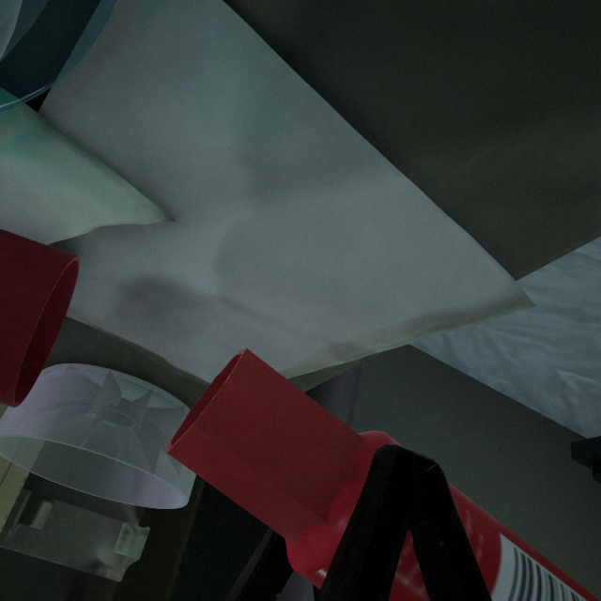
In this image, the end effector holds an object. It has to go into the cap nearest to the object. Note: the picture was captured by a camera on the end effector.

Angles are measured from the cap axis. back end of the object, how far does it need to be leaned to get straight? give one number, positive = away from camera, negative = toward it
+2.6°
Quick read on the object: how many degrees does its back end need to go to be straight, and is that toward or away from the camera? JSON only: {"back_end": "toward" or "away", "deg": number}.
{"back_end": "away", "deg": 2.6}
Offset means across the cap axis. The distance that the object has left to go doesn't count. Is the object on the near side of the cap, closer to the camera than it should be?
Yes
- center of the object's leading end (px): [206, 398]
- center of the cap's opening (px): [48, 330]
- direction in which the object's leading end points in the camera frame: [-0.78, -0.62, -0.12]
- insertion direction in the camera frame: [-0.91, -0.34, -0.23]
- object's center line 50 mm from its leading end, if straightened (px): [406, 462]
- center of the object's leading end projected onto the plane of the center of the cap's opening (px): [38, 344]
